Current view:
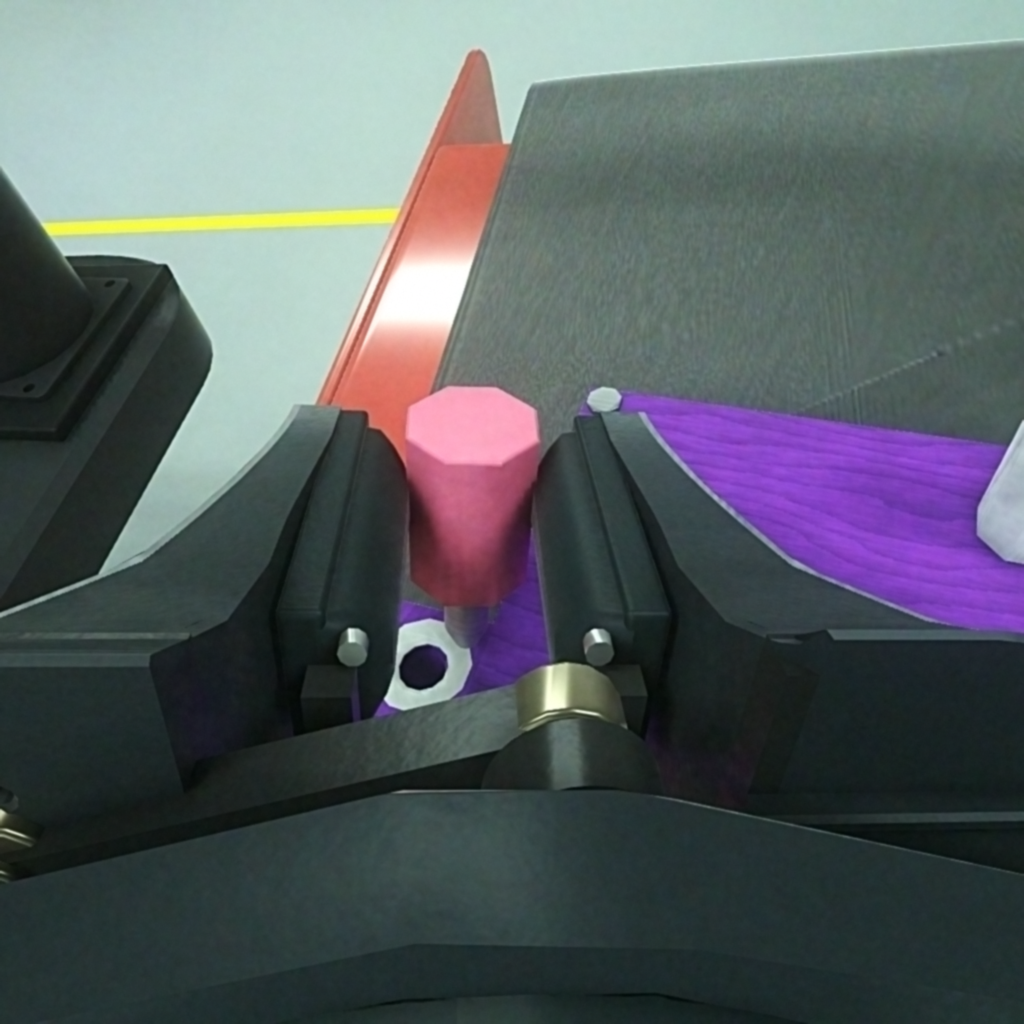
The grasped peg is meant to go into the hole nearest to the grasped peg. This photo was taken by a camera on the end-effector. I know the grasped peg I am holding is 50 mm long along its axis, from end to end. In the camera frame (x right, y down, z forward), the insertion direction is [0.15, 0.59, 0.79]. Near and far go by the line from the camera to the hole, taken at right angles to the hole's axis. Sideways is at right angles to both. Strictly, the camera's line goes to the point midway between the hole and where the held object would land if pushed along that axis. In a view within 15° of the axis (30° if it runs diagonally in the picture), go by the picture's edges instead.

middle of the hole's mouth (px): [422, 664]
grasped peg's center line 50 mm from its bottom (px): [473, 421]
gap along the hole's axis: 5 mm
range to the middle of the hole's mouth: 15.4 cm
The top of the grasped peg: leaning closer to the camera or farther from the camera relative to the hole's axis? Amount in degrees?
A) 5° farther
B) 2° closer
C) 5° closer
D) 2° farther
A
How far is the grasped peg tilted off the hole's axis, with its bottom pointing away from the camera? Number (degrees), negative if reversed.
-5
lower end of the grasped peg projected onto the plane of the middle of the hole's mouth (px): [470, 651]
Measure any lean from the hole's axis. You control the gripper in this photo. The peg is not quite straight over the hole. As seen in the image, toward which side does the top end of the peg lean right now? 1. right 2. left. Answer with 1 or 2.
1
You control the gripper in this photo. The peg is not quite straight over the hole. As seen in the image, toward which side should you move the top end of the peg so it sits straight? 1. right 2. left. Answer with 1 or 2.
2
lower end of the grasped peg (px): [465, 640]
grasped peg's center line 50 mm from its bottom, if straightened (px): [392, 469]
